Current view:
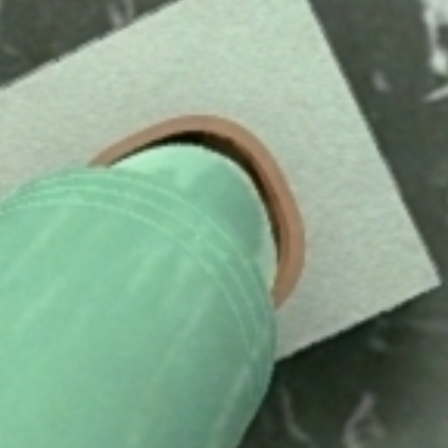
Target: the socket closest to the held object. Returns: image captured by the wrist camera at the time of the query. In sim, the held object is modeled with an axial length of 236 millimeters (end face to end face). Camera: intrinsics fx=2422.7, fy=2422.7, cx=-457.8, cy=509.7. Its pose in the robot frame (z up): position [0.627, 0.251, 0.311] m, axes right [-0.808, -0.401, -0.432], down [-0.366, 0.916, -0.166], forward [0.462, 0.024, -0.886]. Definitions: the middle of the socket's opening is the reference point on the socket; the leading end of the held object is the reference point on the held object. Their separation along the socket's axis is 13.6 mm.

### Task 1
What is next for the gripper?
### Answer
Tilt the held object's rear end 14° to the right and 15° toward the top of the picture, pivoting on its leading end. Shift the held object 2 mm toward the bottom of the picture. Then slide it straight in.
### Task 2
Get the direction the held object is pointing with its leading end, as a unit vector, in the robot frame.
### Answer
[0.16, -0.50, -0.85]
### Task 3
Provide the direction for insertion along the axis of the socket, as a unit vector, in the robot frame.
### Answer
[0.33, -0.19, -0.92]
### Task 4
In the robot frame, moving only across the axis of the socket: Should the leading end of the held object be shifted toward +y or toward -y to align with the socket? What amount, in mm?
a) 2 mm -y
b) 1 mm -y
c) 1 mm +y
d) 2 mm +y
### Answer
d
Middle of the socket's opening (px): [182, 235]
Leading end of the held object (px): [190, 221]
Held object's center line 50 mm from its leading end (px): [68, 376]
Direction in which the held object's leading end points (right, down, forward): [0.44, -0.38, 0.81]
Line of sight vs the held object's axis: 20°
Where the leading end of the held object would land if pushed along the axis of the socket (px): [184, 218]
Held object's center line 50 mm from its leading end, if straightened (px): [217, 236]
